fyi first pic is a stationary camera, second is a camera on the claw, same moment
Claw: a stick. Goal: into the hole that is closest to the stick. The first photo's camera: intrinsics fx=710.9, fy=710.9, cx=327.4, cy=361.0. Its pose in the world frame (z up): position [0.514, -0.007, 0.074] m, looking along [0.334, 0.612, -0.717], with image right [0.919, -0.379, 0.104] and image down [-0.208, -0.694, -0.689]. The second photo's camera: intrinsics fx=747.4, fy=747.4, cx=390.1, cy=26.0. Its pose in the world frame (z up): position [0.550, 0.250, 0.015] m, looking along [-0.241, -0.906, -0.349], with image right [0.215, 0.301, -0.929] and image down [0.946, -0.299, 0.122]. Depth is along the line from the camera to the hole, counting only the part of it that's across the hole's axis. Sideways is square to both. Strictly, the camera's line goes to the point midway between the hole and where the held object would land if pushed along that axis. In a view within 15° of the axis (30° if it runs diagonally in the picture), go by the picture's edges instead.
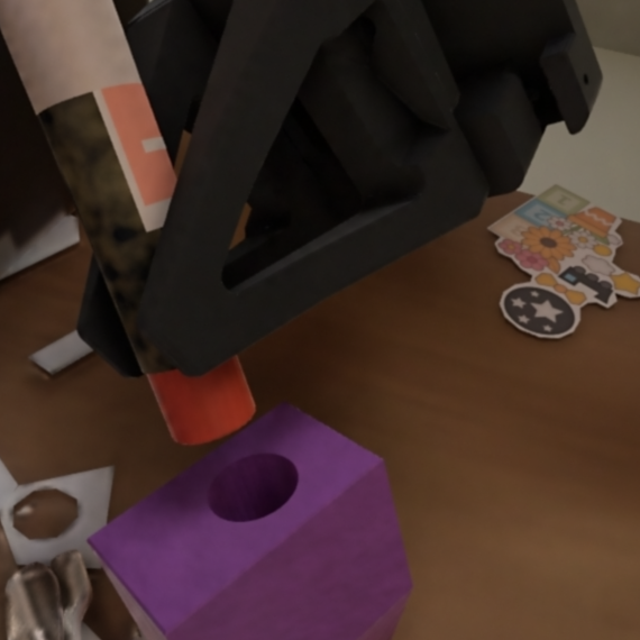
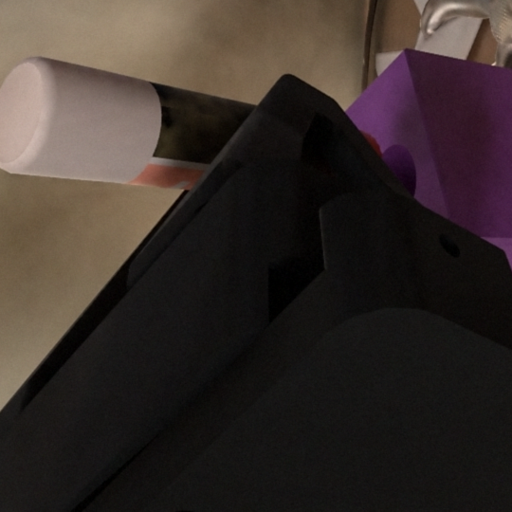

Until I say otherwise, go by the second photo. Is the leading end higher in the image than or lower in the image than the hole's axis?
Higher
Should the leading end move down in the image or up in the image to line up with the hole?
Down
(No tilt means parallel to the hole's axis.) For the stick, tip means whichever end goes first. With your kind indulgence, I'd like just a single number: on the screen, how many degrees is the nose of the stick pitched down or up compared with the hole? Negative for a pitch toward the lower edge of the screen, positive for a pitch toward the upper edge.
-2°
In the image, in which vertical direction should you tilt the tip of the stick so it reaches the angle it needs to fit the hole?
Up
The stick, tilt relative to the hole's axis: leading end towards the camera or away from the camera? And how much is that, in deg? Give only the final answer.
18° away
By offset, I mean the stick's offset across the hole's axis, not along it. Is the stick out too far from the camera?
No
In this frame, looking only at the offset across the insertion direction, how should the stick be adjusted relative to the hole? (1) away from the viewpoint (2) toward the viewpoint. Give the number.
1
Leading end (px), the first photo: (215, 425)
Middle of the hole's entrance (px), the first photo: (252, 485)
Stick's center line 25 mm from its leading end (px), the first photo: (169, 305)
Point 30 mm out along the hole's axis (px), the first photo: (206, 366)
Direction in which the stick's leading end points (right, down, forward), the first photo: [0.30, 0.91, 0.28]
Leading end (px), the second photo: (357, 166)
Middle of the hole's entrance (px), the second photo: (394, 182)
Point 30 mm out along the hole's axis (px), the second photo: (286, 173)
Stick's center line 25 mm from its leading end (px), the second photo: (281, 154)
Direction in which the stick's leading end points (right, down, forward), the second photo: [0.61, 0.24, 0.76]
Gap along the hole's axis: 14 mm
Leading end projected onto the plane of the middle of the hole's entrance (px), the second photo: (404, 170)
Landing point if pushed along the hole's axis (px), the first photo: (236, 476)
